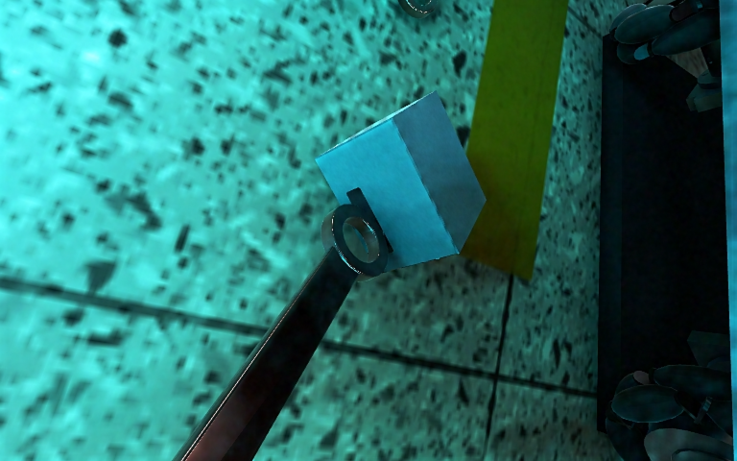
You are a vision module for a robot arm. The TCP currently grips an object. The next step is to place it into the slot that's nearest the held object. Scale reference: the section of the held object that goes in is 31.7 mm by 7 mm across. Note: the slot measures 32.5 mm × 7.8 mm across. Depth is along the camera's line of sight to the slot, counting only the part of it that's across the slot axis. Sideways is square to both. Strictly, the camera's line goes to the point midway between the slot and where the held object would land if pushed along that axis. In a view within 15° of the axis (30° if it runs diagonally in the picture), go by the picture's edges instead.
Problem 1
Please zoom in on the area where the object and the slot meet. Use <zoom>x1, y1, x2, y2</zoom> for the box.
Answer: <zoom>140, 121, 480, 461</zoom>
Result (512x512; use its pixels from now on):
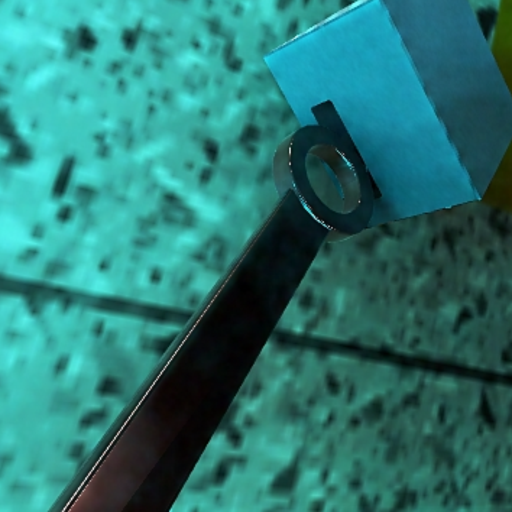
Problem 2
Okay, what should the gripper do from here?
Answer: Swing the object's back end 7° to the left, pivoting on its leading end. Roll it 9° clockwise, as seen from its back end. Then push it straight in.
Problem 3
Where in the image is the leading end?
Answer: (345, 152)
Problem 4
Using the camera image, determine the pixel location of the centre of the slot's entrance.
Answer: (346, 152)
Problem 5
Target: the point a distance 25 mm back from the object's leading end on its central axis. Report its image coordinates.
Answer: (312, 202)
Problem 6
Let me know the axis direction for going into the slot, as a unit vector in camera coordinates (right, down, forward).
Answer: [0.43, -0.46, 0.78]
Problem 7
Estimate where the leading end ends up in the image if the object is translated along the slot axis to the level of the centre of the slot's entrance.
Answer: (346, 151)
